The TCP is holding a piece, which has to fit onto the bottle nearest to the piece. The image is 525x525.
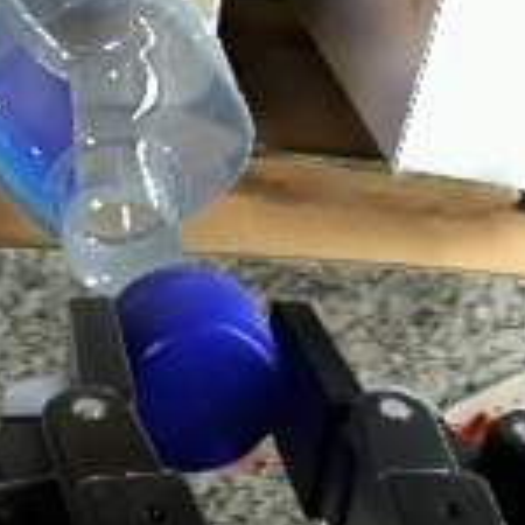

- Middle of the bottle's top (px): [123, 249]
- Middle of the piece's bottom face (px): [180, 342]
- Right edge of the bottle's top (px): [184, 241]
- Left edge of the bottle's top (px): [62, 257]
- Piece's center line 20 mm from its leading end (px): [199, 398]
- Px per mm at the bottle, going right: 4.8
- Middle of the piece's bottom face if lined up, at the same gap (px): [133, 350]
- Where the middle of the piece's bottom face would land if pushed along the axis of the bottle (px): [164, 242]
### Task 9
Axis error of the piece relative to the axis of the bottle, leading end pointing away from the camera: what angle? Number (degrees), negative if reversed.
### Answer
12
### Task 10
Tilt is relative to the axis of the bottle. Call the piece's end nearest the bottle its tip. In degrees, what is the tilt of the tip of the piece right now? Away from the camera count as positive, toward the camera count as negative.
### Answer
+12°
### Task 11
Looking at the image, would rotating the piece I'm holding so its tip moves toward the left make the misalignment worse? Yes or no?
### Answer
Yes
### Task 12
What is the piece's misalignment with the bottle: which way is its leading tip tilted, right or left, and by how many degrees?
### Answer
Left, 4 degrees
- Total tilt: 13°
